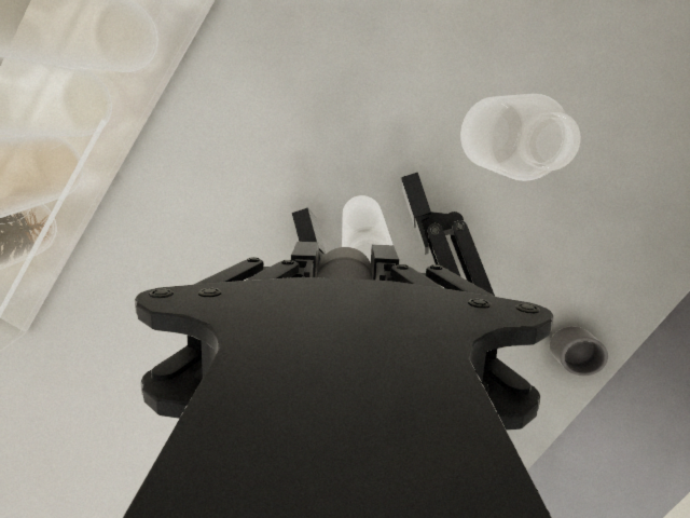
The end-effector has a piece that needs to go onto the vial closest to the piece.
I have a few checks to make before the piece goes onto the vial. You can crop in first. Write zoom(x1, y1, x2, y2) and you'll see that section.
zoom(250, 160, 400, 310)
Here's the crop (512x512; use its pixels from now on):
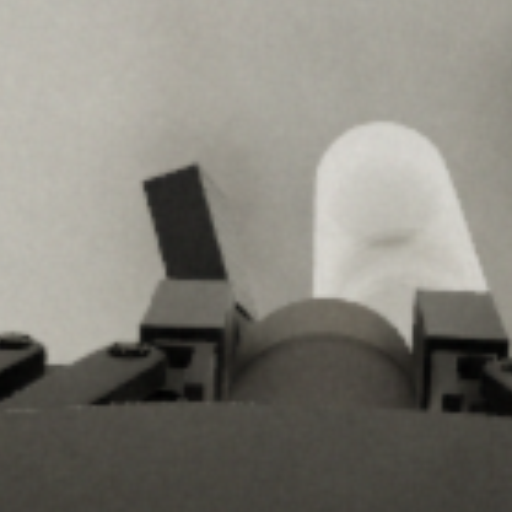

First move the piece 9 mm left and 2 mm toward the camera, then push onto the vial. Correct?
No. That move goes the wrong way. Tilt the piece's tail end 3° toward the camera, pivoting on its leading end. Shift the piece 9 mm right and 2 mm toward the camera. Then guide it straight on.

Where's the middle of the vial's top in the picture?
(407, 348)

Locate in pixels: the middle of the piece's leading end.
(322, 384)

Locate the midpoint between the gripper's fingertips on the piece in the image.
(323, 368)

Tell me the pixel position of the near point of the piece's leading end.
(315, 294)

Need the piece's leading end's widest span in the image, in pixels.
190

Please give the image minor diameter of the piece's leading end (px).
173

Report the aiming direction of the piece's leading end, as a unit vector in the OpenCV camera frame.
[0.00, -0.36, 0.93]

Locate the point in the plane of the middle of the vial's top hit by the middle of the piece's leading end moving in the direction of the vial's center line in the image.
(322, 376)
